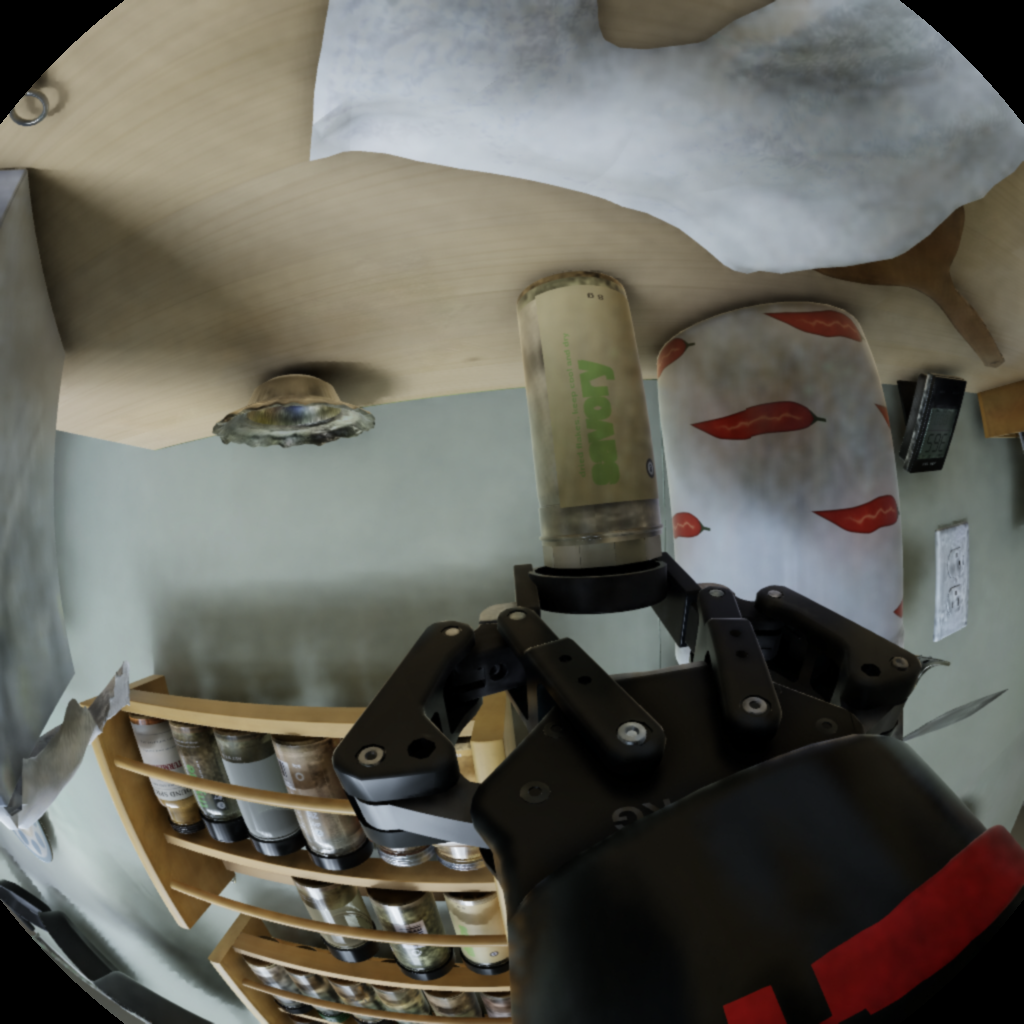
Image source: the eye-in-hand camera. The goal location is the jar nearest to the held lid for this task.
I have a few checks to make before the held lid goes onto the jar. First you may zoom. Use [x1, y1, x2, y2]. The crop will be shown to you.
[450, 460, 700, 710]
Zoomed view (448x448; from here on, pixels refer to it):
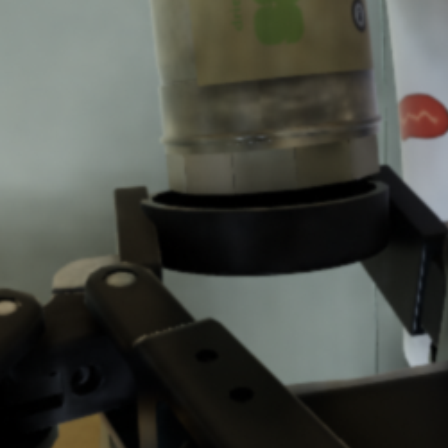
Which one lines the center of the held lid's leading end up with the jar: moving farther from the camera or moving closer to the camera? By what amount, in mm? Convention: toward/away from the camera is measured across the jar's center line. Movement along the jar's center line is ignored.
Can't tell exactly from this view: somewhere between 5.0 mm closer and 10.0 mm farther. A closer look or another angle would help.
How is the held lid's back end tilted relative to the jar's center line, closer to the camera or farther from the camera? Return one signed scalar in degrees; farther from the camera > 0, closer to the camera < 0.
0.2
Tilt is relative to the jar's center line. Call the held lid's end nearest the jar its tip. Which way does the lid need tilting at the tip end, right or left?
Left
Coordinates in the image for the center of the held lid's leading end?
[264, 191]
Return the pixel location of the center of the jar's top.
[275, 178]
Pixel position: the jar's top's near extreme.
[277, 191]
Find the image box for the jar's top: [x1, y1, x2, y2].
[170, 164, 380, 194]
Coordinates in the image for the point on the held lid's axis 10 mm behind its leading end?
[266, 240]
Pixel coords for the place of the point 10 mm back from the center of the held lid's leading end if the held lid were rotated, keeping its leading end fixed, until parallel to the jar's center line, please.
[268, 240]
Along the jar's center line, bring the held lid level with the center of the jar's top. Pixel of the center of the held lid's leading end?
[263, 181]
